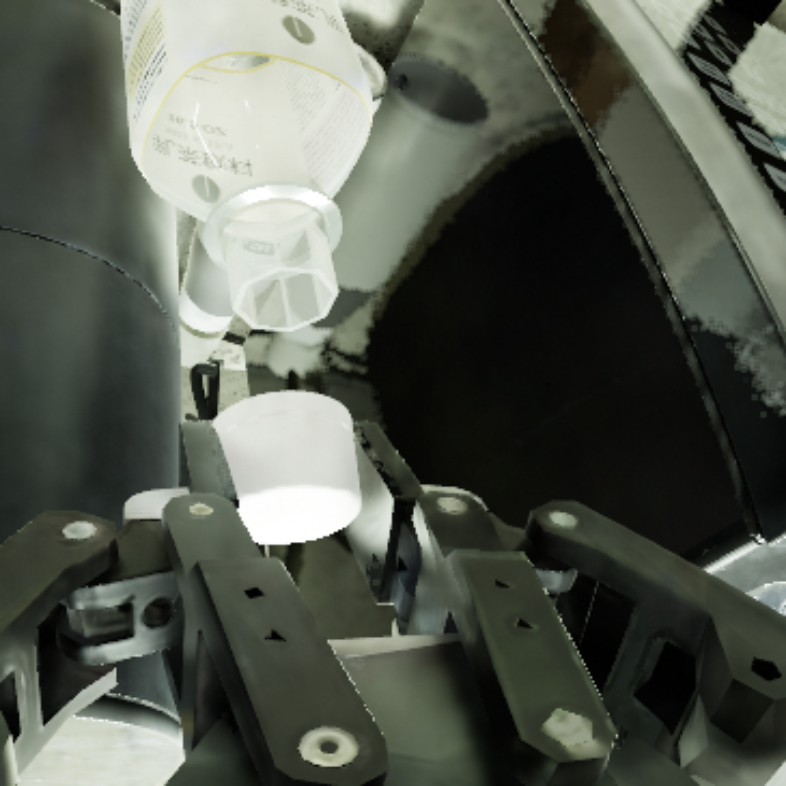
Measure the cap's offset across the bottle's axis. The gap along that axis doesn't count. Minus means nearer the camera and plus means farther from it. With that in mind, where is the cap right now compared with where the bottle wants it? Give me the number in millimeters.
+1.5 mm

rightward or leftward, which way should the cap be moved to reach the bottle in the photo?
rightward
